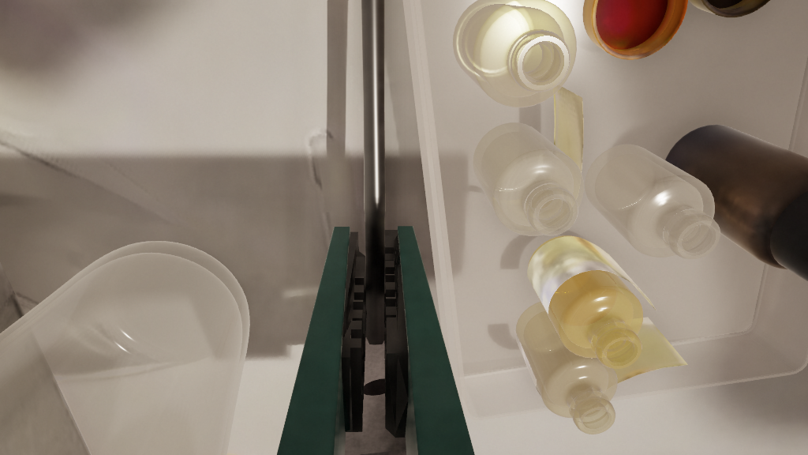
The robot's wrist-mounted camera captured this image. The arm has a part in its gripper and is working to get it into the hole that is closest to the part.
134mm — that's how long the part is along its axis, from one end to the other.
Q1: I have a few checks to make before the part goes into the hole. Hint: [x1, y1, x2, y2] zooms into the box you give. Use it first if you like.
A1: [270, 230, 490, 450]
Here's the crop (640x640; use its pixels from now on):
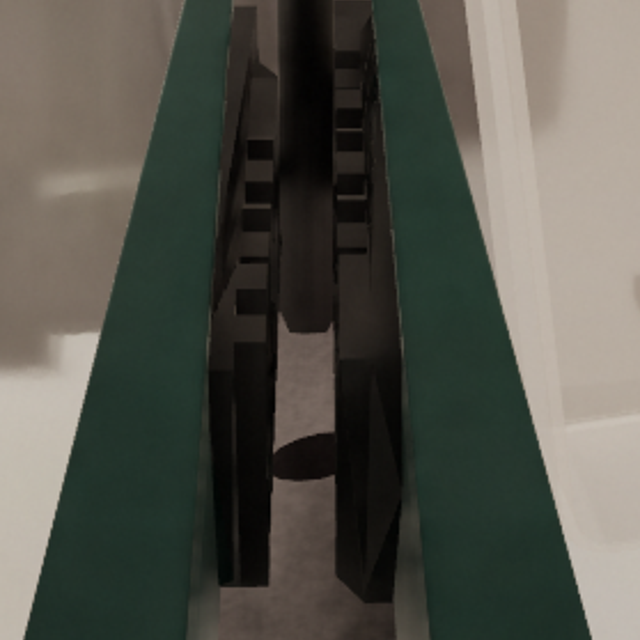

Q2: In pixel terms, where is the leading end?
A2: (308, 331)

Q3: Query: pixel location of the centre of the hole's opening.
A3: (319, 455)

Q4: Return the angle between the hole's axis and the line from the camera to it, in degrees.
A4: 48

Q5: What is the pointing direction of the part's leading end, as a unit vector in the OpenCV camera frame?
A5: [-0.01, 0.96, 0.29]

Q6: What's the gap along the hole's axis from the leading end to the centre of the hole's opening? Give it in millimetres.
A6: 9.0 mm

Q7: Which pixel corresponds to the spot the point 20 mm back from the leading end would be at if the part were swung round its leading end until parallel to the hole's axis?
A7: (277, 161)

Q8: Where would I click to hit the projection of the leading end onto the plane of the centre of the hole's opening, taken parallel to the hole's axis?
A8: (321, 401)

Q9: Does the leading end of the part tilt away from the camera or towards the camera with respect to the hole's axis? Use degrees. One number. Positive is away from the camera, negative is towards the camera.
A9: -8

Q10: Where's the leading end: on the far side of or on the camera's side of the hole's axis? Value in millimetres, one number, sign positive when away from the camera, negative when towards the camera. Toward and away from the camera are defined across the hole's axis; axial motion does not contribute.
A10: 7.6

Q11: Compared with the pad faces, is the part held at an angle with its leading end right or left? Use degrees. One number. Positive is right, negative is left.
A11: 0

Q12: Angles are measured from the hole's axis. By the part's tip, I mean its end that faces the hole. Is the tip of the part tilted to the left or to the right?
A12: The tip is tilted to the left.
